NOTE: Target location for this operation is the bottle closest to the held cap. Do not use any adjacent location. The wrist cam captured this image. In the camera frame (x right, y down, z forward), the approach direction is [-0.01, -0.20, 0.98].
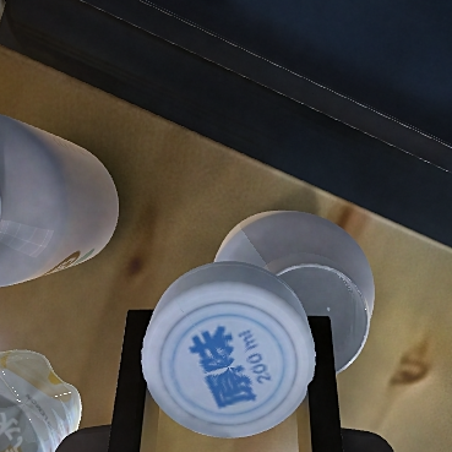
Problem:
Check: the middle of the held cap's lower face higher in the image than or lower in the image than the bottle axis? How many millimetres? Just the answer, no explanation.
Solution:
Lower, 2.0 mm
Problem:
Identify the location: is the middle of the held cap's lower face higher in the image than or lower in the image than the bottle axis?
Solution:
Lower
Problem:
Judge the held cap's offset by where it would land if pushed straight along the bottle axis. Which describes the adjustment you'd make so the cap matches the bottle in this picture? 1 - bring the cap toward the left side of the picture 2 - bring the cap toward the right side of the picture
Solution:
2
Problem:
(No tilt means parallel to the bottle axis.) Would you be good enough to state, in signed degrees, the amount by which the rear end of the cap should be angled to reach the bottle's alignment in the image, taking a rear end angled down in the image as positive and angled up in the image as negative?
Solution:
-9°
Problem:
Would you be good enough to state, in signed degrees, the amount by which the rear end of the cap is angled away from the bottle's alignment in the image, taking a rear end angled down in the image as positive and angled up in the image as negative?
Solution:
+9°
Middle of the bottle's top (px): (307, 323)
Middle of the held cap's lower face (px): (229, 336)
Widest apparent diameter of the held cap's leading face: 157 px
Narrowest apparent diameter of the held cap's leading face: 143 px
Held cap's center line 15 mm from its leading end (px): (228, 363)
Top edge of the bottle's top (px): (309, 260)
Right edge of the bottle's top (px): (370, 323)
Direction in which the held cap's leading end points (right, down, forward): [-0.01, -0.35, 0.94]
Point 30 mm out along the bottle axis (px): (329, 356)
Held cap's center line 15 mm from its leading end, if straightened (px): (229, 353)
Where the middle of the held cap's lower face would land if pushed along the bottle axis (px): (230, 331)
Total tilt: 9°
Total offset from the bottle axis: 20.8 mm
